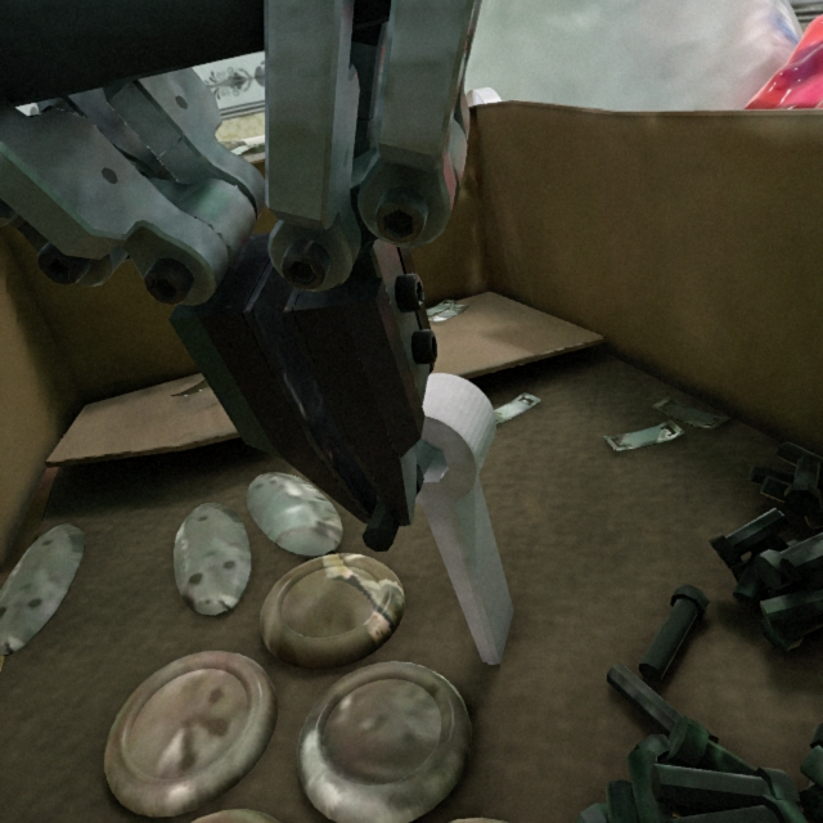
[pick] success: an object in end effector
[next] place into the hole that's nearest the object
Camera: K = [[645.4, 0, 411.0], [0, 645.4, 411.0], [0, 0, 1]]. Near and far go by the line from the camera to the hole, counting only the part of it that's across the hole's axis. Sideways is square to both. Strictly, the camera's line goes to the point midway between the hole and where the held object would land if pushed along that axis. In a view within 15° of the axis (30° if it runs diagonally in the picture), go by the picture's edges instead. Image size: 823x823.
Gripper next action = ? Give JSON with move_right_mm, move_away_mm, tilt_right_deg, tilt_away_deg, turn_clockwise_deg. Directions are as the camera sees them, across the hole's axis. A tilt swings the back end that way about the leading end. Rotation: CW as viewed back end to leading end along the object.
{"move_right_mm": 2.2, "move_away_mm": 0.0, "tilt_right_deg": -5, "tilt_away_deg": 4, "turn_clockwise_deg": 0}
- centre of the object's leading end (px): x=403, y=474
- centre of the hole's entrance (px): x=422, y=461
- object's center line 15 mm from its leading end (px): x=386, y=518
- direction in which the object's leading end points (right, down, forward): [0.22, -0.49, 0.85]
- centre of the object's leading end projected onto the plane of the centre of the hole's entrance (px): x=414, y=456
